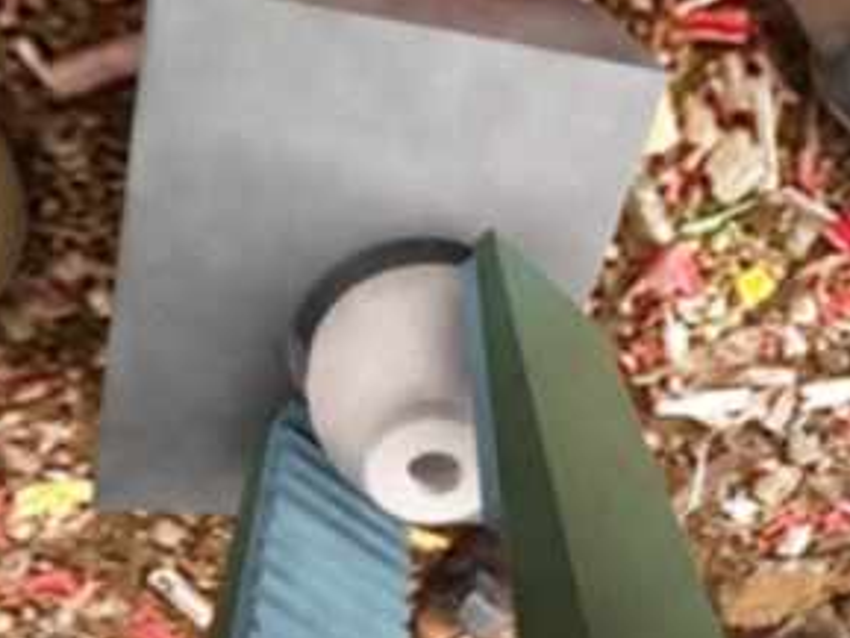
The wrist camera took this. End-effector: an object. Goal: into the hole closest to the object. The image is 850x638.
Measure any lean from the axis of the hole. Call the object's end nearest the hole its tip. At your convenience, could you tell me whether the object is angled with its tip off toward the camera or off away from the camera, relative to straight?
Away
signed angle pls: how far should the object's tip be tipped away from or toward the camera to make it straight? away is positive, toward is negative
-2°
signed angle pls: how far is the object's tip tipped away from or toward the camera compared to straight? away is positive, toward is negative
+2°
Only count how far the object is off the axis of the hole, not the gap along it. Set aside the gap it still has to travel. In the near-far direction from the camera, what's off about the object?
It's too far from the camera.
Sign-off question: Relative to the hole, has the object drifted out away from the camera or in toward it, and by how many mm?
Out away from the camera, 1.0 mm
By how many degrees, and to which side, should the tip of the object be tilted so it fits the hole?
7° to the left
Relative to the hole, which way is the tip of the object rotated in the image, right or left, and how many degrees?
Right, 7 degrees
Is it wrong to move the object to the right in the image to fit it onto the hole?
Yes
